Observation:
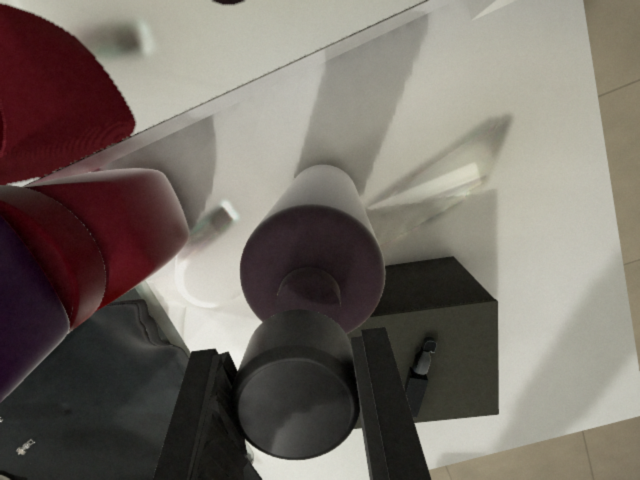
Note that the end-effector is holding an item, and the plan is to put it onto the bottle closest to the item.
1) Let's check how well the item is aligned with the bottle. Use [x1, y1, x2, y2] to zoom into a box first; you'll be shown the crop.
[190, 260, 410, 480]
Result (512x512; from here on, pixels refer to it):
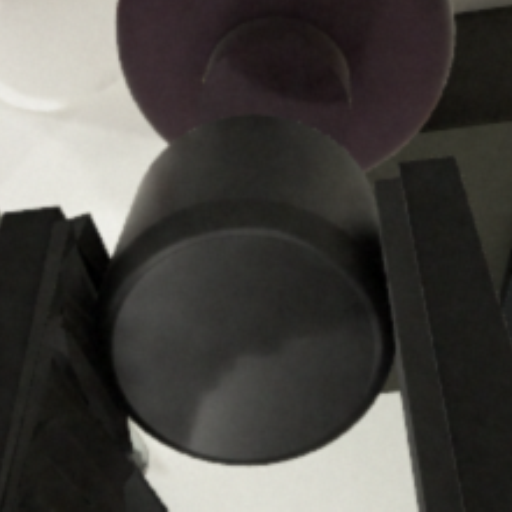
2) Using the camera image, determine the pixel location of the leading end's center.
(255, 226)
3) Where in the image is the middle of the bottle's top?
(273, 113)
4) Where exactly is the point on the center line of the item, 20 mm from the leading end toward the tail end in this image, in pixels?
(246, 329)
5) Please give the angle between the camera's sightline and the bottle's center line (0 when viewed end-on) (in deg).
30°
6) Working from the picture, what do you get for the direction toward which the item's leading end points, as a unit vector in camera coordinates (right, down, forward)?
[-0.01, -0.23, 0.97]
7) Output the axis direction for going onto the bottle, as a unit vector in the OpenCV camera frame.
[0.04, -0.31, 0.95]
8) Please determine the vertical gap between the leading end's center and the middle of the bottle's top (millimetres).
25.1 mm
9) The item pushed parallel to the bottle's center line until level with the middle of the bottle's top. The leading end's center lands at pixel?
(269, 129)
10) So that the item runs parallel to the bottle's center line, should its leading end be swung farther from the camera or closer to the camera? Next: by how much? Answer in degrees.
Closer, 5°
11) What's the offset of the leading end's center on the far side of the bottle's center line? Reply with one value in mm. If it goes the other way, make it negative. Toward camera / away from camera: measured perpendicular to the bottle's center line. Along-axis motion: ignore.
3.1
